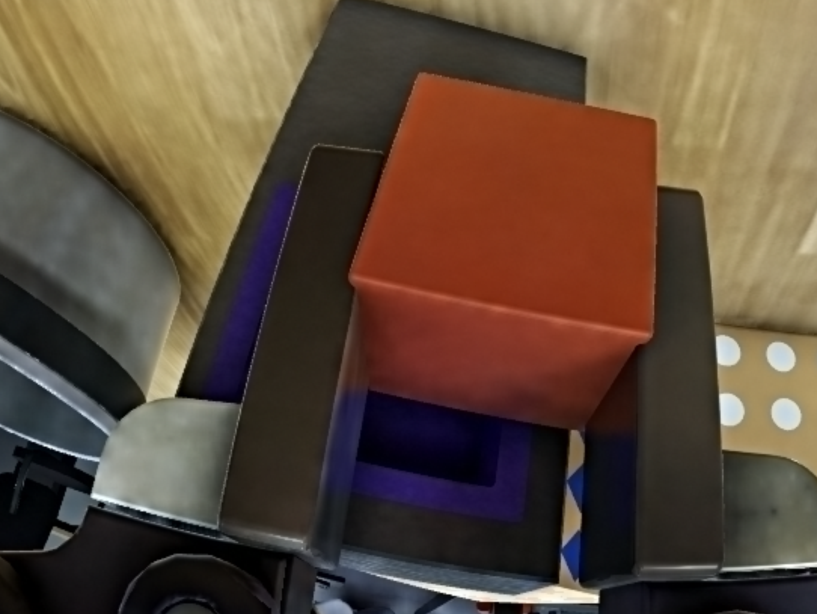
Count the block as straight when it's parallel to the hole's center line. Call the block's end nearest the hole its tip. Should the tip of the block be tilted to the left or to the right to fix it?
The tip should be tilted to the left.

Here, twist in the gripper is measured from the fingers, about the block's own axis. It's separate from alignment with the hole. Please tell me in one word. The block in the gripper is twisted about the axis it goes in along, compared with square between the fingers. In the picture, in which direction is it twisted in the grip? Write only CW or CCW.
CW

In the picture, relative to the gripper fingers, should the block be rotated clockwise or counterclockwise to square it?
It should be rotated counterclockwise.

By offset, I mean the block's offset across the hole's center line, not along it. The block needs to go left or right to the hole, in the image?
Left

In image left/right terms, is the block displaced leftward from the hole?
No

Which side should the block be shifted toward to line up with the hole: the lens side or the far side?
the lens side

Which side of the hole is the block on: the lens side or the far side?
the far side

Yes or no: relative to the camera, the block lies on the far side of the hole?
Yes

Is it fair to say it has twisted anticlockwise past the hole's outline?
No
